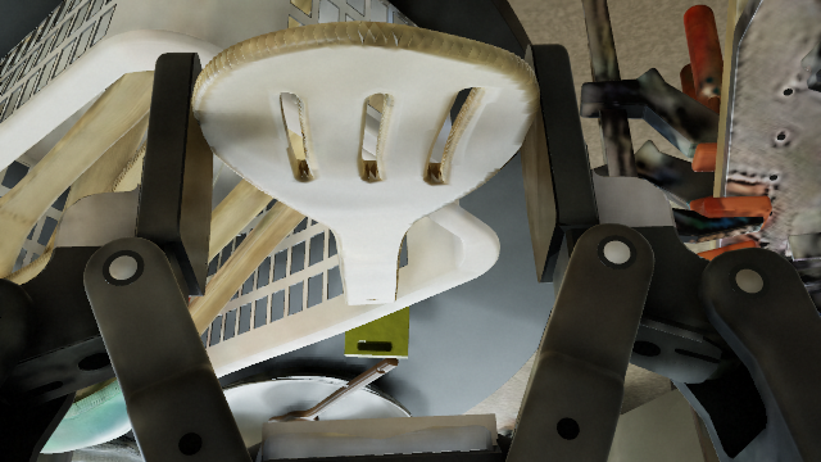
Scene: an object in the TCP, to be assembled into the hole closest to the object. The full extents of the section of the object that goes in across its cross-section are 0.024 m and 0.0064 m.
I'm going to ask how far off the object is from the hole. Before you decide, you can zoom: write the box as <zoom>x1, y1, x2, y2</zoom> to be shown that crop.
<zoom>300, 250, 430, 380</zoom>
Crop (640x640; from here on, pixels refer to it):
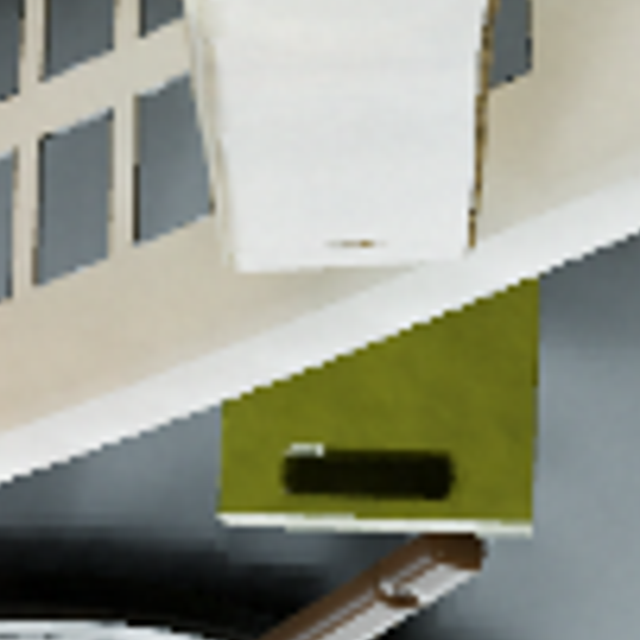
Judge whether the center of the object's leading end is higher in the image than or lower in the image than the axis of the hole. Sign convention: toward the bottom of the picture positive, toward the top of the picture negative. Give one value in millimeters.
-10.4
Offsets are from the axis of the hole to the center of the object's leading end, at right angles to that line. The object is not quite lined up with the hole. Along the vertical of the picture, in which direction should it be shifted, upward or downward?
Downward
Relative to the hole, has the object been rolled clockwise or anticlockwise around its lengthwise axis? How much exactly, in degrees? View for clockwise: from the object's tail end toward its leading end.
anticlockwise, 5°
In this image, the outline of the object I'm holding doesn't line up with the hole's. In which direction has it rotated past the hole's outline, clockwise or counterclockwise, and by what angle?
Counterclockwise, 5°.
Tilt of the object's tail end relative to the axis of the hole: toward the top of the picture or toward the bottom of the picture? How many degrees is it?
up, 1°
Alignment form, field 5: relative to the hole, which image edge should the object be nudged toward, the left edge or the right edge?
Left edge
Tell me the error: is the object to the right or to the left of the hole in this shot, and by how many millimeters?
To the right, 2.6 millimeters
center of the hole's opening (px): [367, 473]
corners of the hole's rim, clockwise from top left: [282, 445], [454, 451], [453, 500], [280, 495]
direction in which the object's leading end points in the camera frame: [-0.05, 0.19, 0.98]
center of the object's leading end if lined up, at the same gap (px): [316, 345]
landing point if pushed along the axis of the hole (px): [386, 399]
